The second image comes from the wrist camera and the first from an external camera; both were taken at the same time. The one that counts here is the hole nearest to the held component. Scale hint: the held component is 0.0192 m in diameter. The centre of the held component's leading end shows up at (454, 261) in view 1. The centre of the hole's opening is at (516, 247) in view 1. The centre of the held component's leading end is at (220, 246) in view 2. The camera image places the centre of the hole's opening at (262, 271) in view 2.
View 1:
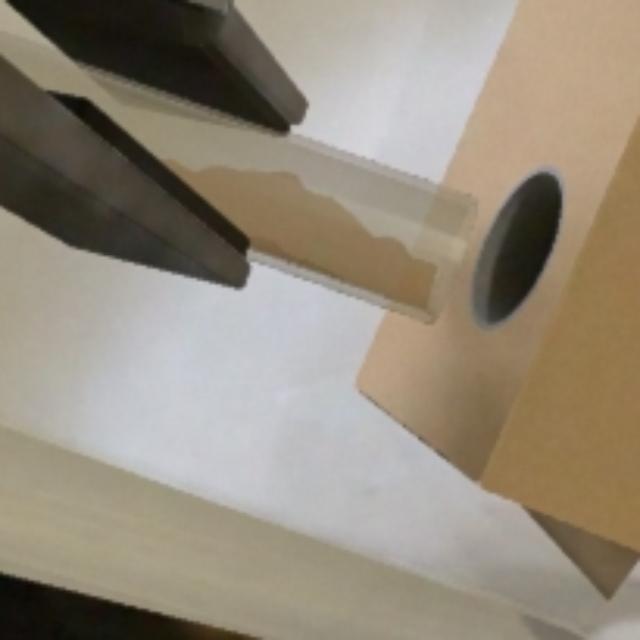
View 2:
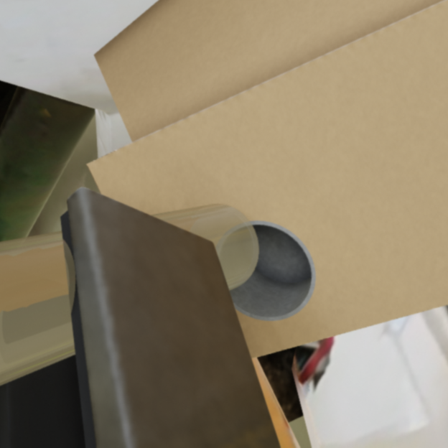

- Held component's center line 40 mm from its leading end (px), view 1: (188, 166)
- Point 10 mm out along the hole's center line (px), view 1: (452, 220)
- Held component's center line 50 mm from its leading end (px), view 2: (69, 290)
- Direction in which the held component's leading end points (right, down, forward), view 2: [0.47, -0.07, 0.88]
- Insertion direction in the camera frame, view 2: [0.32, -0.28, 0.90]
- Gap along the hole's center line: 0.37 cm
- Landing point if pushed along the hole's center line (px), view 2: (225, 241)
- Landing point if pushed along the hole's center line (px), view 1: (477, 270)
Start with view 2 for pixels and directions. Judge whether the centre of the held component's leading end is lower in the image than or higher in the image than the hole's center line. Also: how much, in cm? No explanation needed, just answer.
Higher, 0.63 cm
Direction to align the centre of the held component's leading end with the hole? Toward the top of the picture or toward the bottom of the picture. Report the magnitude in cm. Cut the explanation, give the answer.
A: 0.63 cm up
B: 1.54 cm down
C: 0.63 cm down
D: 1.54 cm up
C
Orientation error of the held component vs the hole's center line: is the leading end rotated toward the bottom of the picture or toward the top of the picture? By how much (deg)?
Down, 11 degrees
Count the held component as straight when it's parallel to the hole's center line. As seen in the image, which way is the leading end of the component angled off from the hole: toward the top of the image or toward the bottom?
bottom
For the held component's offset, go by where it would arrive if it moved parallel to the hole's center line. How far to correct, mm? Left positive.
-8.8 mm
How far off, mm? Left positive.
8.8 mm
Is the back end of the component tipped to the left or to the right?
left
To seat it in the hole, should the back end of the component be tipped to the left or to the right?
right
